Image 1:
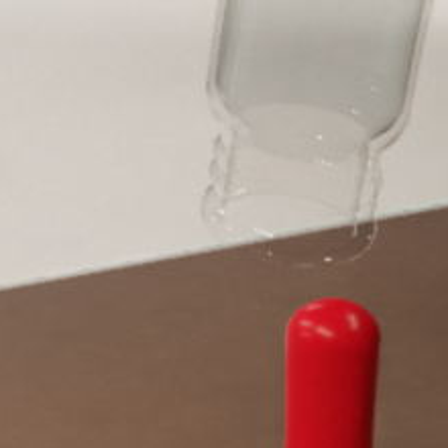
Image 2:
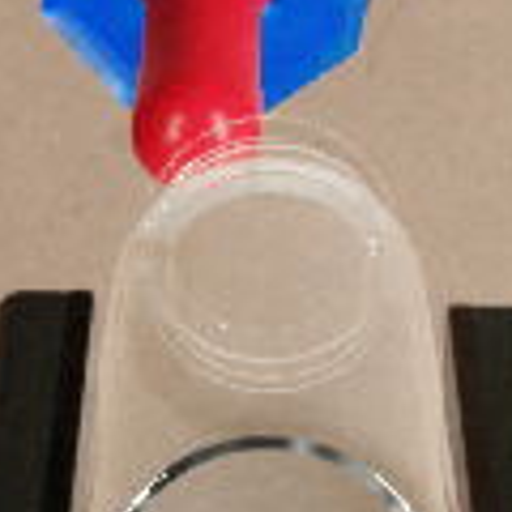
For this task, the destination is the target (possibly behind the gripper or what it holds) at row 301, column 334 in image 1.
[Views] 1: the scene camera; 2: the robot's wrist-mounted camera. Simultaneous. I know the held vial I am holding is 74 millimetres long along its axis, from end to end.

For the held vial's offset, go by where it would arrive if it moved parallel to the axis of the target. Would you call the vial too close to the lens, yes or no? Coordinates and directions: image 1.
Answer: Yes
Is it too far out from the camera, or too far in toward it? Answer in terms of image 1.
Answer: Too far in toward the camera, 3 mm.
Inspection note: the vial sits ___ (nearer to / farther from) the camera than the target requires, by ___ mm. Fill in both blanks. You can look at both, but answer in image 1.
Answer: Nearer to, 3 mm
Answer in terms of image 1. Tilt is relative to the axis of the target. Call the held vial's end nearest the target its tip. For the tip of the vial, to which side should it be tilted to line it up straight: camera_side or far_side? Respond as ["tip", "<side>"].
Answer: ["tip", "camera_side"]
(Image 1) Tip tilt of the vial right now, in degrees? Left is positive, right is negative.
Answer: +7°
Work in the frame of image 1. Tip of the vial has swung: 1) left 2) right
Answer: 1
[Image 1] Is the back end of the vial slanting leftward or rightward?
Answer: It slants rightward.
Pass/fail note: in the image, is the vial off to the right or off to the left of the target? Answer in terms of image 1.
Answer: Off to the left
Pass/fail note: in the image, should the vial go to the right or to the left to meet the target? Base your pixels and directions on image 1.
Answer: To the right
